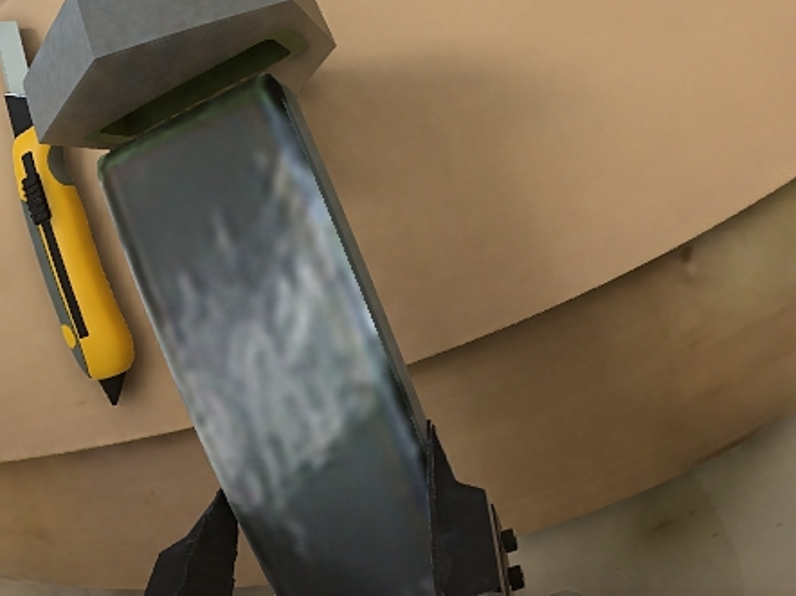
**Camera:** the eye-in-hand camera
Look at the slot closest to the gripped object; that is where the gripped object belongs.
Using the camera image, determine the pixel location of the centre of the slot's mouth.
(192, 92)
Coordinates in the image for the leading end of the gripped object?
(187, 119)
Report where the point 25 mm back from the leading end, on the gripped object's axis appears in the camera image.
(219, 202)
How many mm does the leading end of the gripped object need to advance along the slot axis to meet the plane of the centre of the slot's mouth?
8.3 mm
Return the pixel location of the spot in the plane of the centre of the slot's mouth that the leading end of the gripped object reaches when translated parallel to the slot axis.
(178, 93)
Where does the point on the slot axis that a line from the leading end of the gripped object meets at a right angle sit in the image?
(202, 117)
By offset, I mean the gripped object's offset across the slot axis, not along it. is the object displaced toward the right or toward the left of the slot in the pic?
toward the left
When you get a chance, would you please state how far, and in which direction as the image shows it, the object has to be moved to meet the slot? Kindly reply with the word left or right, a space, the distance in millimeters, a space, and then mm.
right 4.1 mm
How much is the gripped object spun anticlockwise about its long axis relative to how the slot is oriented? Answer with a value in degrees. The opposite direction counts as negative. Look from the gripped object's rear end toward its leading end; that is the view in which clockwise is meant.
-2.2
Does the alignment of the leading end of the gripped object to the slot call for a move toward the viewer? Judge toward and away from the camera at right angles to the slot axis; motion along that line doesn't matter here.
no
